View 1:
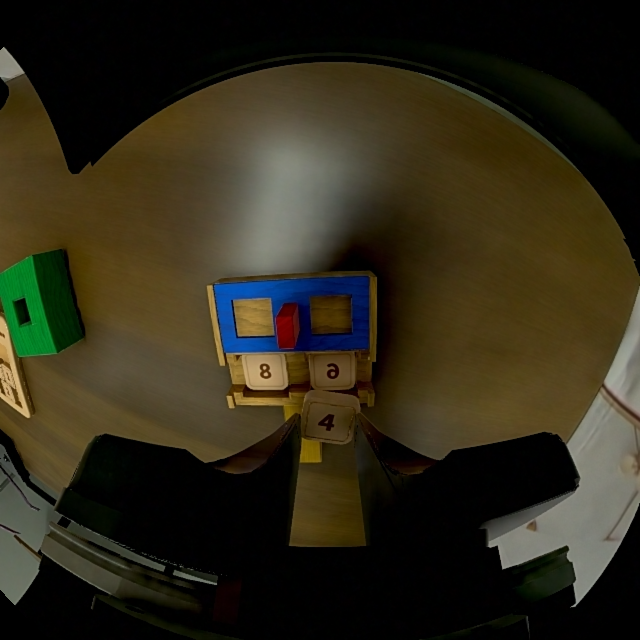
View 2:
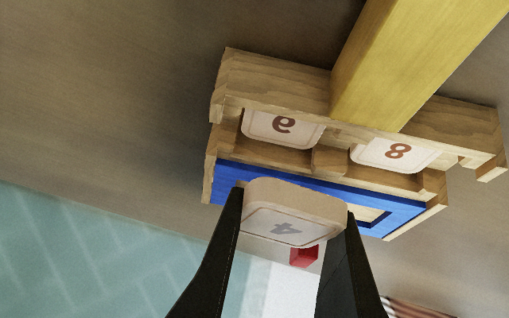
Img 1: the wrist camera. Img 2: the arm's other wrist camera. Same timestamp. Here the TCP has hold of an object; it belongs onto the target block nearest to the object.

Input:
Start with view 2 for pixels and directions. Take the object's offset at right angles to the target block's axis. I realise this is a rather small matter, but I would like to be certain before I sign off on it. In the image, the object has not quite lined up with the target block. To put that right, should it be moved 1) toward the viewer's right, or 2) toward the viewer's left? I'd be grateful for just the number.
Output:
2

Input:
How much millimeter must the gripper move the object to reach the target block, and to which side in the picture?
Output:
4.0 mm to the left

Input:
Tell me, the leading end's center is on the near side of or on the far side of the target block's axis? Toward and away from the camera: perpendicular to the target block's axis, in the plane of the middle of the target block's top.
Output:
Near side

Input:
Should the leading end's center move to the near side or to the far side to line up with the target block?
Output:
Far side

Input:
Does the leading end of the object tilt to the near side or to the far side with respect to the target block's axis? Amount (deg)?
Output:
1° to the near side

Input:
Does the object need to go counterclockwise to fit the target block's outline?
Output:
Yes

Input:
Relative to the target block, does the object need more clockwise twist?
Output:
No.

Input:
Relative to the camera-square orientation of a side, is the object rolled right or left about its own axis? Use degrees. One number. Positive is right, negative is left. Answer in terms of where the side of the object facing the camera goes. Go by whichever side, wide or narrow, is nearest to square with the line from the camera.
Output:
23

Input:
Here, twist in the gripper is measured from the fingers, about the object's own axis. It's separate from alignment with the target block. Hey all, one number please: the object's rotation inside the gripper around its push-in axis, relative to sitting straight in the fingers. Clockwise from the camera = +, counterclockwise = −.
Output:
12°

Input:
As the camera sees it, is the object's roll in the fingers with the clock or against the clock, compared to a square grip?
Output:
with the clock
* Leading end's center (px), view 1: [328, 414]
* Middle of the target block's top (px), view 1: [332, 371]
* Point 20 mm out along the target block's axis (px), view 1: [333, 388]
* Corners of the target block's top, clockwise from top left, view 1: [307, 350], [355, 348], [355, 389], [310, 391]
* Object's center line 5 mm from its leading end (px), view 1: [328, 419]
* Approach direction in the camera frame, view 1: [0.02, -0.31, 0.95]
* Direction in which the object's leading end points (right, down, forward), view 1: [0.02, -0.30, 0.95]
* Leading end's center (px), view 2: [285, 203]
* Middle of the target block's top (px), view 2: [283, 124]
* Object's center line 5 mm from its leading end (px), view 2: [283, 220]
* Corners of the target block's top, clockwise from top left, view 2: [249, 90], [337, 109], [312, 152], [238, 136]
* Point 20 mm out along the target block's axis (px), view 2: [276, 176]
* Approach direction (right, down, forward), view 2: [0.16, -0.86, 0.48]
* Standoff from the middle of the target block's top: 32.4 mm
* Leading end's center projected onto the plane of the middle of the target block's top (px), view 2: [297, 112]
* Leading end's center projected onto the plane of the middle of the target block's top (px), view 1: [328, 383]
